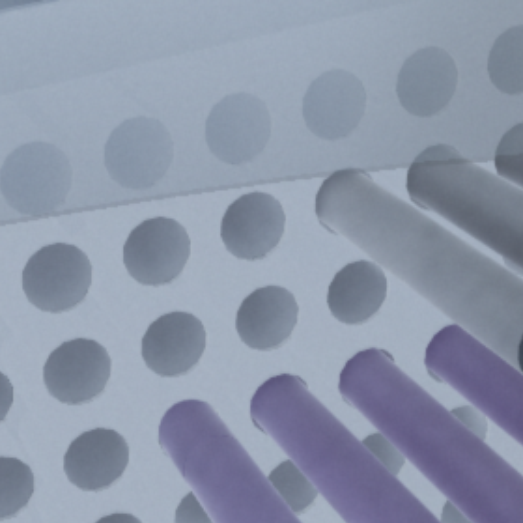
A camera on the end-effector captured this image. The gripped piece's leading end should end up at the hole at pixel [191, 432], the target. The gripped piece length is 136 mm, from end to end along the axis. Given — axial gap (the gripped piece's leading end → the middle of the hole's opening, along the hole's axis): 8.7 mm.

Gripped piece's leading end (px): (186, 425)
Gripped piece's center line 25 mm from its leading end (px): (245, 506)
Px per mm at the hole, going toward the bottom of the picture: 6.4
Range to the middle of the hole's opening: 23.2 cm
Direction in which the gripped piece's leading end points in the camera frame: [-0.35, -0.41, 0.84]
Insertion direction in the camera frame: [-0.37, -0.40, 0.84]
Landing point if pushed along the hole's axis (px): (166, 400)
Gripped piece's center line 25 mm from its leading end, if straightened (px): (250, 505)

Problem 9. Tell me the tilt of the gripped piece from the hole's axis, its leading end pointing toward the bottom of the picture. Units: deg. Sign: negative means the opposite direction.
0

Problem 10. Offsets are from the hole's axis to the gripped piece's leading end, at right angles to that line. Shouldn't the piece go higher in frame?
No

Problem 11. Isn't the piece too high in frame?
Yes
